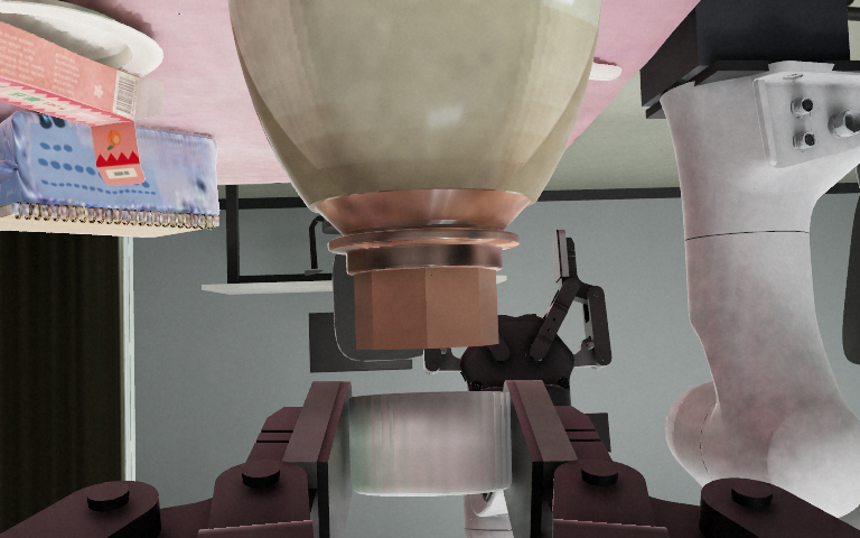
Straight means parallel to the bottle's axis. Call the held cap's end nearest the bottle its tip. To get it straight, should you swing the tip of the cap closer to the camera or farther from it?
closer

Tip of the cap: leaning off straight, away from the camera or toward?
Away

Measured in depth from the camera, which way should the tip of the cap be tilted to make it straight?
Toward the camera
